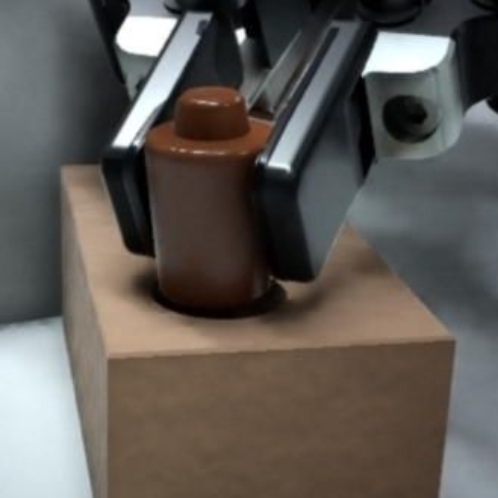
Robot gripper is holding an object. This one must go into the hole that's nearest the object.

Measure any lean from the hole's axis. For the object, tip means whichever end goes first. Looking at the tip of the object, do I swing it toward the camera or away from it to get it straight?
Toward
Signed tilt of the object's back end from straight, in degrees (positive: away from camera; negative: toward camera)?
-2°
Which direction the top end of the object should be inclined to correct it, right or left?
It should be inclined to the right.
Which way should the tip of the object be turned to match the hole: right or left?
Left
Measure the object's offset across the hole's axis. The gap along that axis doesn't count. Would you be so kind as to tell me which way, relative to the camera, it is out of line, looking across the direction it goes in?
Toward the camera
